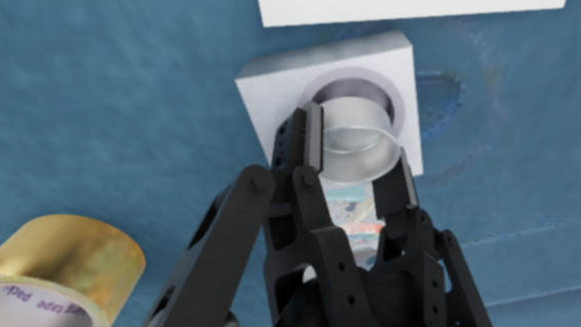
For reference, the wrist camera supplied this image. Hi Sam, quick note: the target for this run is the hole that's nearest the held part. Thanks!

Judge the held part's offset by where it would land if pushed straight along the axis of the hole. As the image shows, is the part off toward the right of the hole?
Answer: No

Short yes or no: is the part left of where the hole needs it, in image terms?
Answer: Yes

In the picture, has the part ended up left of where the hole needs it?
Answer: Yes

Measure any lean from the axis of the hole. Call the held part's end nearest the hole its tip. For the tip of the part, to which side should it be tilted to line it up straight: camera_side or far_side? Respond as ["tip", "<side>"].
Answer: ["tip", "far_side"]
